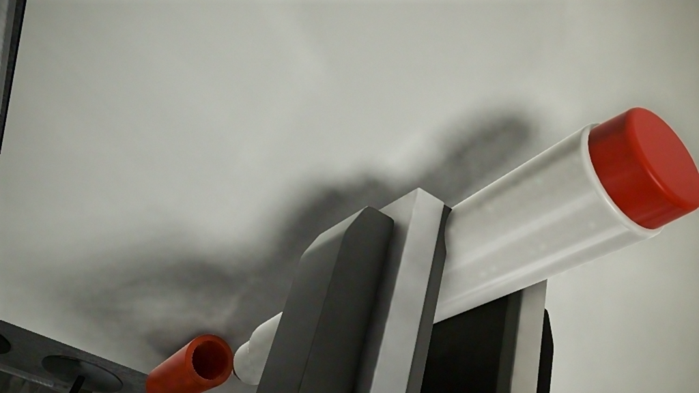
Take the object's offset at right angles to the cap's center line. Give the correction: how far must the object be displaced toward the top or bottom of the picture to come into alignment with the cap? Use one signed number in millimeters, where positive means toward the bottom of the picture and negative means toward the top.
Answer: -7 mm
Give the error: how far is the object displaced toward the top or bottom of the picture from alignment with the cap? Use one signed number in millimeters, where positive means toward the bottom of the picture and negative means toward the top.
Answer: +7 mm
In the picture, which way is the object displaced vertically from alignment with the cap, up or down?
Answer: Down
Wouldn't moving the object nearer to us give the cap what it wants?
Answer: No
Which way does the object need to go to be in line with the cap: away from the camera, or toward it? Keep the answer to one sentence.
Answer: It needs to go away from the camera.
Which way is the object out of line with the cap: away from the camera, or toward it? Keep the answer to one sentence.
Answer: It is out of line toward the camera.
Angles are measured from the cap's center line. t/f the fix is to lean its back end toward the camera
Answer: false
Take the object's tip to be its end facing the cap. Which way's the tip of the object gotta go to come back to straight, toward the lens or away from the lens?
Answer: Toward
